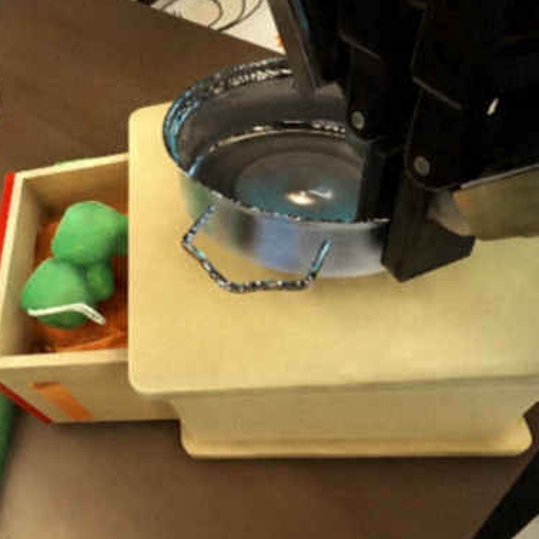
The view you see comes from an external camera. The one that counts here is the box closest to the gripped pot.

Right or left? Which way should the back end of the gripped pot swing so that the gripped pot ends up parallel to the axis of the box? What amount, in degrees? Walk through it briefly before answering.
Lower end at x=304, y=192
30 mm back along its center line: x=314, y=121
If it were straight, that would be at x=303, y=137
The difference has a component of 11.1 px right
At about 3.34 px/mm, that's 11.1 / 3.34 = 3.3 mm
Its back end leans asin(3.3 / 30) = 6° that way, so its lower end points left
Answer: 6° left

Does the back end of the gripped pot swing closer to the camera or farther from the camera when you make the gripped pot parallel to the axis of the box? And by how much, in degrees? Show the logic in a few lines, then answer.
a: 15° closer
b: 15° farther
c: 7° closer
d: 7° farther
Lower end at x=304, y=192
30 mm back along its center line: x=314, y=121
If it were straight, that would be at x=303, y=137
The difference has a component of 17.9 px farther from the camera
At about 2.27 px/mm, that's 17.9 / 2.27 = 7.9 mm
Its back end leans asin(7.9 / 30) = 15° that way, so its lower end points closer to the camera
Answer: a

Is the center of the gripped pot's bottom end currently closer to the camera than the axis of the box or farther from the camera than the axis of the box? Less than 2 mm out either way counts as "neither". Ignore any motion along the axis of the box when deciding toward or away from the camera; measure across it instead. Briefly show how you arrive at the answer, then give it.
Lower end at x=304, y=192, box at x=308, y=199
Gap along the axis ≈ 20.4 mm
Pushed straight on, it lands at x=304, y=223
Its miss has a component of 23.9 px closer to the camera
Scale that way ≈ 2.06 px/mm
Offset = 23.9 / 2.06 = 11.6 mm
Answer: closer

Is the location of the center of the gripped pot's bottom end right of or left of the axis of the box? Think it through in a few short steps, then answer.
Lower end at x=304, y=192, box at x=308, y=199
Gap along the axis ≈ 20.4 mm
Pushed straight on, it lands at x=304, y=223
Its miss has a component of 4.1 px left
Scale that way ≈ 2.72 px/mm
Offset = 4.1 / 2.72 = 1.5 mm
Answer: left
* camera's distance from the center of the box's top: 23.2 cm
